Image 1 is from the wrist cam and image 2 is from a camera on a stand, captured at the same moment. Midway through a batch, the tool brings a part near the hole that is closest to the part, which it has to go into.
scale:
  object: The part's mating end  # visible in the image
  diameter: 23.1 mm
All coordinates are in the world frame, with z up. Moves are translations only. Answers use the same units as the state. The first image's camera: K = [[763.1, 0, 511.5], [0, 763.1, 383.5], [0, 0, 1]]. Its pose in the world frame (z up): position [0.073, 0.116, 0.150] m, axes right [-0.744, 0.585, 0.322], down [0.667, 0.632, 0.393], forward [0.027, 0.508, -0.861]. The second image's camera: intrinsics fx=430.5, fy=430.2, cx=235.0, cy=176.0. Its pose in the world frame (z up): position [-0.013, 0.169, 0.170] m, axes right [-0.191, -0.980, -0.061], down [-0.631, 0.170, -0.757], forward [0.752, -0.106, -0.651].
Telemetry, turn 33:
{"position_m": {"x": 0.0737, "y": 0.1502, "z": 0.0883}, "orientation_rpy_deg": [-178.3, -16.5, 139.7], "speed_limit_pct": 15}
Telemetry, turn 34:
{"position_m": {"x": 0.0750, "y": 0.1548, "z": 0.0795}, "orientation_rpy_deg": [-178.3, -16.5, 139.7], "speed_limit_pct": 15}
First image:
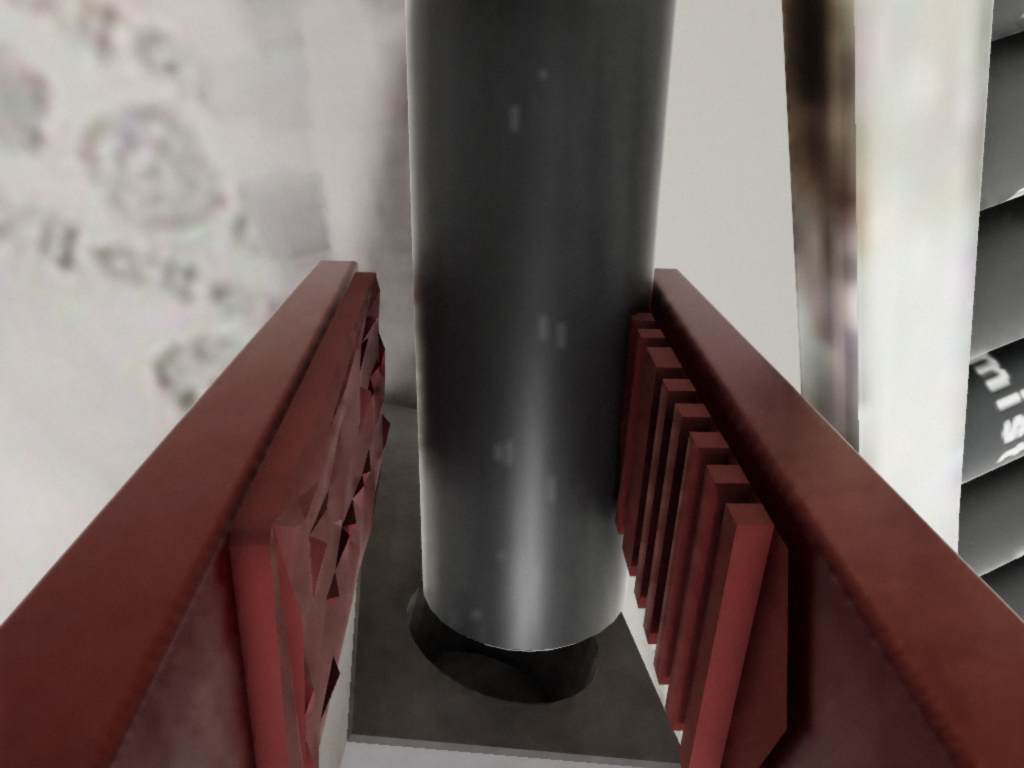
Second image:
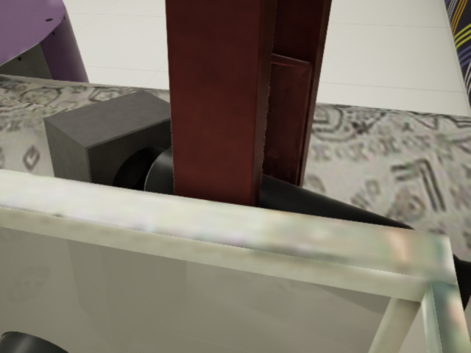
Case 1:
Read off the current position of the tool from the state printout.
{"x": 0.0750, "y": 0.1548, "z": 0.0795}
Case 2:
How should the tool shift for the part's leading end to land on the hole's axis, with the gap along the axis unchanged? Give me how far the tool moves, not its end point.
{"x": -0.0011, "y": 0.0015, "z": -0.0050}
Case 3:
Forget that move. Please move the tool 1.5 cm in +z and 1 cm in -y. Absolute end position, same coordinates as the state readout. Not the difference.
{"x": 0.0750, "y": 0.1448, "z": 0.0945}
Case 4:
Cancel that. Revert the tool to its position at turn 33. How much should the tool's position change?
{"x": -0.0013, "y": -0.0046, "z": 0.0088}
